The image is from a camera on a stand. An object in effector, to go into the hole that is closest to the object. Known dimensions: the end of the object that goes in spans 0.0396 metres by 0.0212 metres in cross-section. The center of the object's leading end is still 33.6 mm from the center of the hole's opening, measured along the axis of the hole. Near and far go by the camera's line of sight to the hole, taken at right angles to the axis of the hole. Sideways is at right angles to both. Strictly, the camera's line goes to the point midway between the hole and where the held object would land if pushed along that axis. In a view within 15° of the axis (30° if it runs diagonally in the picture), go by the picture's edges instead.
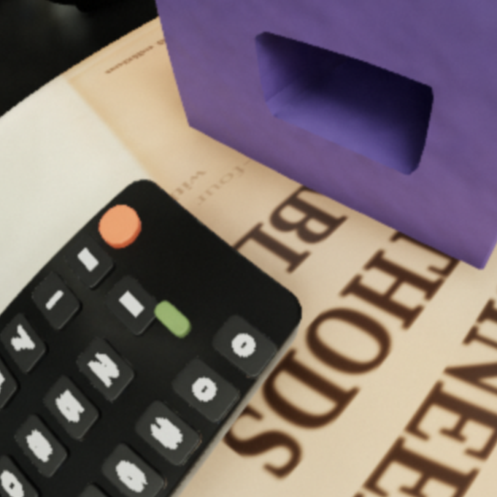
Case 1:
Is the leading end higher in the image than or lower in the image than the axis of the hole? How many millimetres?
lower, 6.8 mm

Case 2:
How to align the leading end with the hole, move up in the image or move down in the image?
up

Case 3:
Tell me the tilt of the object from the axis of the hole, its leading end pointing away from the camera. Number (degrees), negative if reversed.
-1.0

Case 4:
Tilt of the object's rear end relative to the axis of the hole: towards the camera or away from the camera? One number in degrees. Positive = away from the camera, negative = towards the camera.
1.0

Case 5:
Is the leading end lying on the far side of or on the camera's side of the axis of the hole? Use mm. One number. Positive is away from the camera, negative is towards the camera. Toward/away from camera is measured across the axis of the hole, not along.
11.6

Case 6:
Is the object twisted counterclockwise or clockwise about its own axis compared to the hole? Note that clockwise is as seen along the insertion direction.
clockwise

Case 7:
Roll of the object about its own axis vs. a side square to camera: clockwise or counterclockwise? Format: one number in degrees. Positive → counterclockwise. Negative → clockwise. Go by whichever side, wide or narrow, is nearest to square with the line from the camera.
20.2
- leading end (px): (222, 255)
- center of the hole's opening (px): (333, 100)
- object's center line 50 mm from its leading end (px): (49, 460)
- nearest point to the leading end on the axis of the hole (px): (208, 212)
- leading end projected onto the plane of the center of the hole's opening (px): (329, 148)
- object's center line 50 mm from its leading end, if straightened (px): (47, 460)
